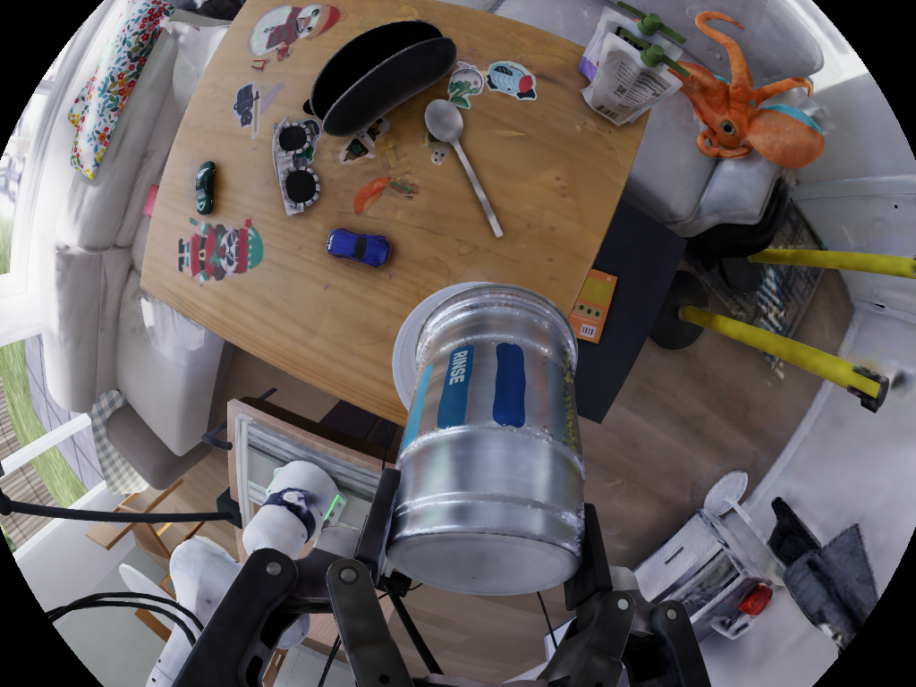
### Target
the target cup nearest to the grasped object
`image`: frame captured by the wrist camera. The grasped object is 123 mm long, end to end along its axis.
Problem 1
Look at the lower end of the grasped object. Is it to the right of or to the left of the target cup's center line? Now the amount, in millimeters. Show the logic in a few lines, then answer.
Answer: Leading end at [496, 359], target cup at [478, 370]
Gap along the axis ≈ 23.3 mm
Pushed straight in, it lands at [494, 348]
Its miss has a component of 17.7 px right
Scale that way ≈ 1.53 px/mm
Offset = 17.7 / 1.53 = 11.6 mm
=> Right, 11.6 mm
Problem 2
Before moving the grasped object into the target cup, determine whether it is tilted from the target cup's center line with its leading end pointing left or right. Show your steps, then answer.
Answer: Leading end at [496, 359]
50 mm back along its center line: [493, 420]
If it were straight, that would be at [501, 391]
The difference has a component of 8.6 px left
At about 2.2 px/mm, that's 8.6 / 2.2 = 3.9 mm
Its rear end leans asin(3.9 / 50) = 4° that way, so its leading end points right
=> Right
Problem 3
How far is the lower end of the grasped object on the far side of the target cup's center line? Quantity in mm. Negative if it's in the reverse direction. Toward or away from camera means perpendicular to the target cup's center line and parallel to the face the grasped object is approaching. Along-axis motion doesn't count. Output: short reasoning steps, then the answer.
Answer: Leading end at [496, 359], target cup at [478, 370]
Gap along the axis ≈ 23.3 mm
Pushed straight in, it lands at [494, 348]
Its miss has a component of 21.0 px to the near side
Scale that way ≈ 1.46 px/mm
Offset = 21.0 / 1.46 = 14.4 mm
=> -14.4
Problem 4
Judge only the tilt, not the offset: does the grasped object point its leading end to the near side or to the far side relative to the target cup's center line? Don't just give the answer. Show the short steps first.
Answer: If it were straight, the grasped object would be seen about 17° from end-on
It's seen about 35° from end-on
Its rear end leans 35 - 17 = 18° to the far side, so its leading end points to the near side
=> Near side
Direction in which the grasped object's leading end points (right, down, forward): [0.11, -0.54, 0.84]
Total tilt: 19°
